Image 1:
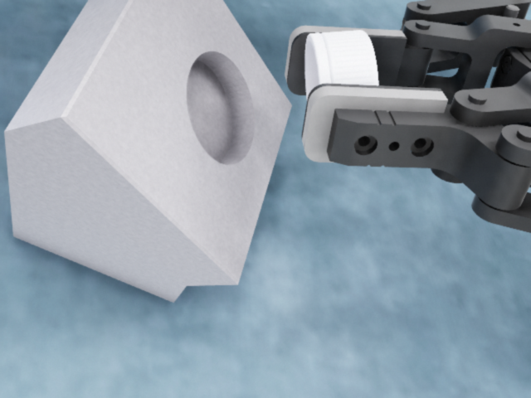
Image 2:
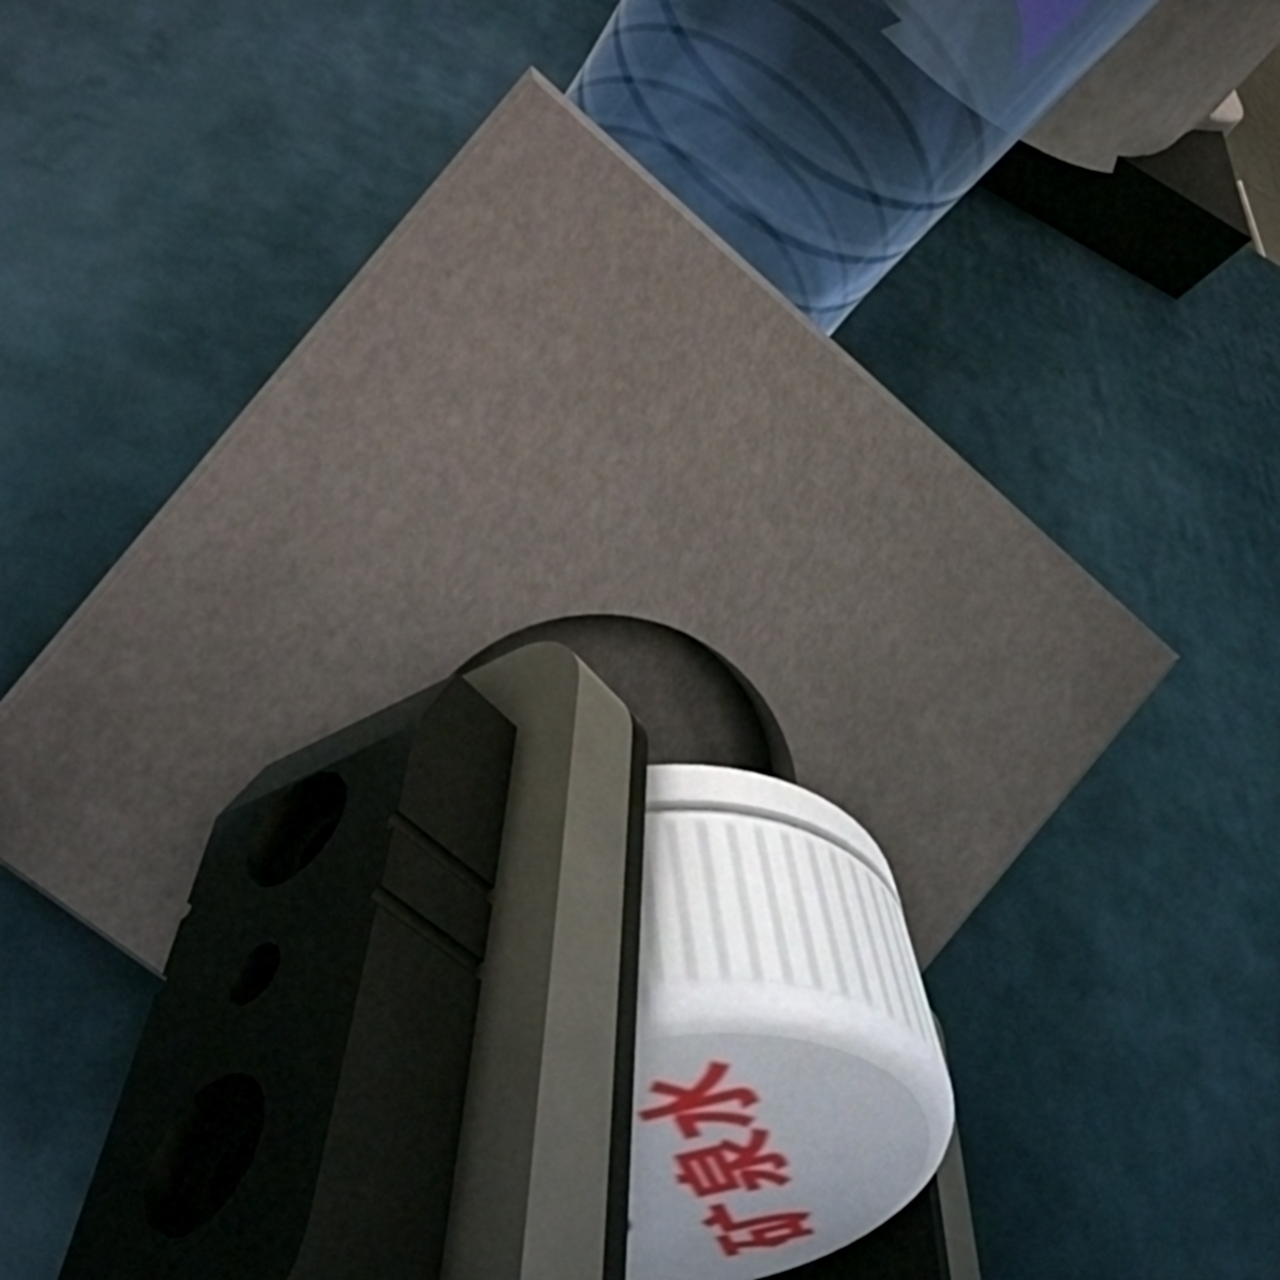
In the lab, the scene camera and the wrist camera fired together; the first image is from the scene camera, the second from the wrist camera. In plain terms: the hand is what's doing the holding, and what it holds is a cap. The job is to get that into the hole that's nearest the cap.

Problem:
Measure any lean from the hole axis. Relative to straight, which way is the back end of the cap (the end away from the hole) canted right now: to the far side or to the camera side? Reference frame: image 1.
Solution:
Far side
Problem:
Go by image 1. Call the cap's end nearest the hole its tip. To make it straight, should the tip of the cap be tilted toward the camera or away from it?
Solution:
The tip should be tilted 34° away from the camera.
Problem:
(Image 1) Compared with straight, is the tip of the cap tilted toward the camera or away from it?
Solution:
The tip is tilted 34° toward the camera.
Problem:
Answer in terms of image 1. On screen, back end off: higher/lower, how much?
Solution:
Lower, 7°
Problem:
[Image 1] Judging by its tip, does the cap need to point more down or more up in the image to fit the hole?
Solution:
down
